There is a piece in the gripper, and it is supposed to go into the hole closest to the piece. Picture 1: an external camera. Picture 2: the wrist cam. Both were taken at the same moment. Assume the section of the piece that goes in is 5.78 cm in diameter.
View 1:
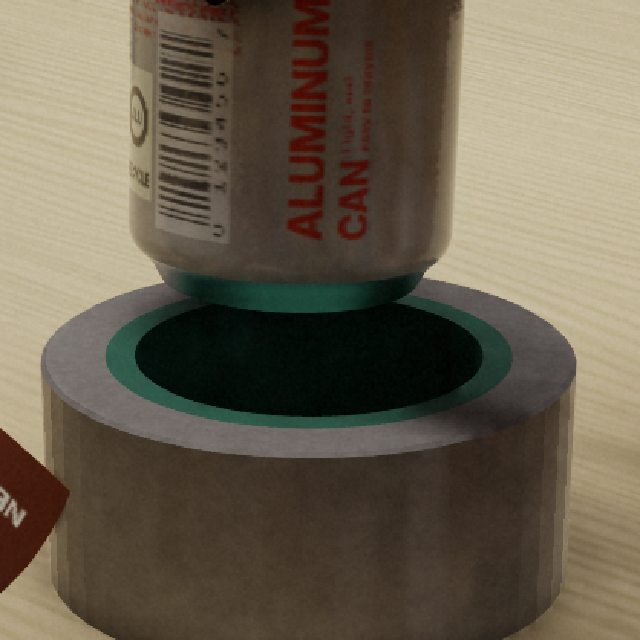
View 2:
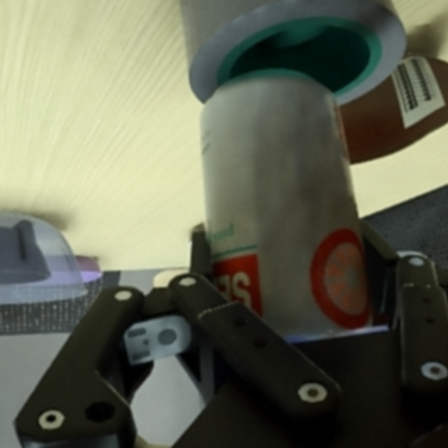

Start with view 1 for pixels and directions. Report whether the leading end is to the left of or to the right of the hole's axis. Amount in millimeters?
Left, 4 mm
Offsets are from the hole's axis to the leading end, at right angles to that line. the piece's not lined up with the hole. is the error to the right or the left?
to the left
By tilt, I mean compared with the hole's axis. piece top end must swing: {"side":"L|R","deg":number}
{"side":"L","deg":2}
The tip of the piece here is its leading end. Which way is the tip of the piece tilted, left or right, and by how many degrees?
Left, 2 degrees
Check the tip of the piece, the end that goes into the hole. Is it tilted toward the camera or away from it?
Toward the camera
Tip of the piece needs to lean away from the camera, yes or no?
Yes
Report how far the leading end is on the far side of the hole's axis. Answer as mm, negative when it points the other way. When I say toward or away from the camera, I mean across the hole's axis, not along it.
17
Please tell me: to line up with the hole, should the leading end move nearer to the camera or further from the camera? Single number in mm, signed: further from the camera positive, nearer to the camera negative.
-17
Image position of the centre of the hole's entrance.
[309, 352]
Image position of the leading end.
[288, 278]
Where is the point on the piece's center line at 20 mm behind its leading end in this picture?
[292, 168]
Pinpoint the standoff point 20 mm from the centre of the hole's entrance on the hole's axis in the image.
[309, 242]
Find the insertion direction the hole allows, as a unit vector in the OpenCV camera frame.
[-0.01, 0.90, 0.43]
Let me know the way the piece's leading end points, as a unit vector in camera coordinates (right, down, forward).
[-0.04, 0.93, 0.38]
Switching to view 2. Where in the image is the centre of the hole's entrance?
[300, 70]
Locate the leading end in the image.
[266, 98]
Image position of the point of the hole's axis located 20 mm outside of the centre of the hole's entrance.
[311, 112]
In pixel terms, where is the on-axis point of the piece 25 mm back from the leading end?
[273, 153]
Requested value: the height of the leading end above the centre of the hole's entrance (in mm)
8 mm
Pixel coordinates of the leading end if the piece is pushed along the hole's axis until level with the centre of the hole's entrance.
[262, 82]
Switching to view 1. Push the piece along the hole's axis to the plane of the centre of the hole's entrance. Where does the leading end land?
[288, 319]
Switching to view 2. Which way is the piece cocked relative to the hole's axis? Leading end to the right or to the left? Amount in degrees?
Right, 3°
